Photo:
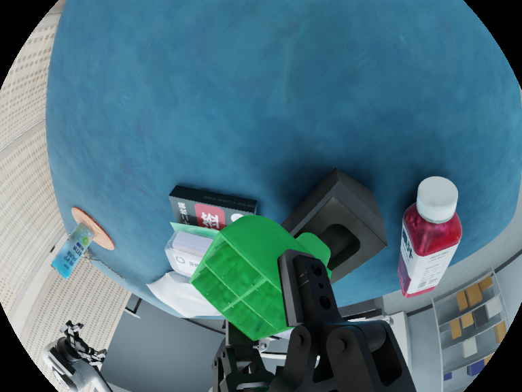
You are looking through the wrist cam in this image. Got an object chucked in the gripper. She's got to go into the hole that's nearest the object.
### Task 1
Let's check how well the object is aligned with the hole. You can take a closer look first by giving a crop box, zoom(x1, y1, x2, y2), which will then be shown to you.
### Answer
zoom(230, 180, 420, 370)
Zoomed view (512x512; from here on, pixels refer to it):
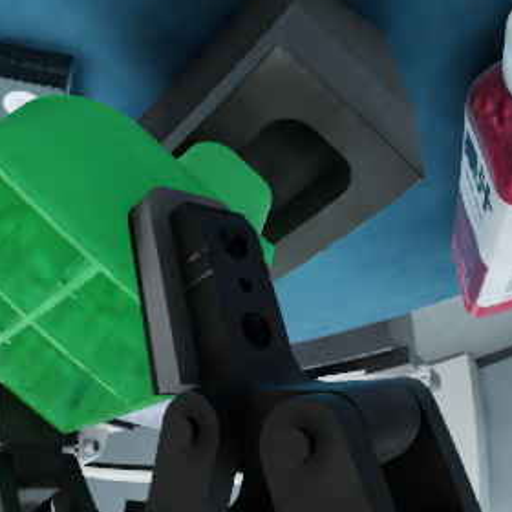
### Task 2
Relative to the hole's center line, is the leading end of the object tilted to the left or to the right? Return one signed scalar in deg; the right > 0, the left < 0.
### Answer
2
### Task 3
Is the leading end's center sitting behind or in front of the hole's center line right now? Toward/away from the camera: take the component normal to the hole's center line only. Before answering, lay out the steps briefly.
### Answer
Leading end at (179, 221), hole at (251, 205)
Gap along the axis ≈ 4.7 mm
Pushed straight in, it lands at (184, 212)
Its miss has a component of 32.2 px away from the viewer
Scale that way ≈ 2.62 px/mm
Offset = 32.2 / 2.62 = 12.3 mm
Answer: behind
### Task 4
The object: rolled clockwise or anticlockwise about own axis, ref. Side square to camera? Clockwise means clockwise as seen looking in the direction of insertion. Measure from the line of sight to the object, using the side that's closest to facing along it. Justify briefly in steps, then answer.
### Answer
Across its leading end, its midline runs from (144, 190) to (213, 252)
Square to the camera, that would run from (138, 198) to (220, 244)
So it's rolled about 16° clockwise
Answer: clockwise
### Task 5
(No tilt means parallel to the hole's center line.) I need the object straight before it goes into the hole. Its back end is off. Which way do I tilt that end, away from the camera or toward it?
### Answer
Away from the camera.
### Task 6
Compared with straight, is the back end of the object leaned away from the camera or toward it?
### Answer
Toward the camera
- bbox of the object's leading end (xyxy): [93, 128, 284, 292]
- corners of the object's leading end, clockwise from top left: (93, 237), (209, 128), (284, 198), (155, 292)
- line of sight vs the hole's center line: 39°
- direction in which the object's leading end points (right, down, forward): [0.48, -0.29, 0.83]
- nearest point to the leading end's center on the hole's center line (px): (247, 215)
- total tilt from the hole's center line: 4°
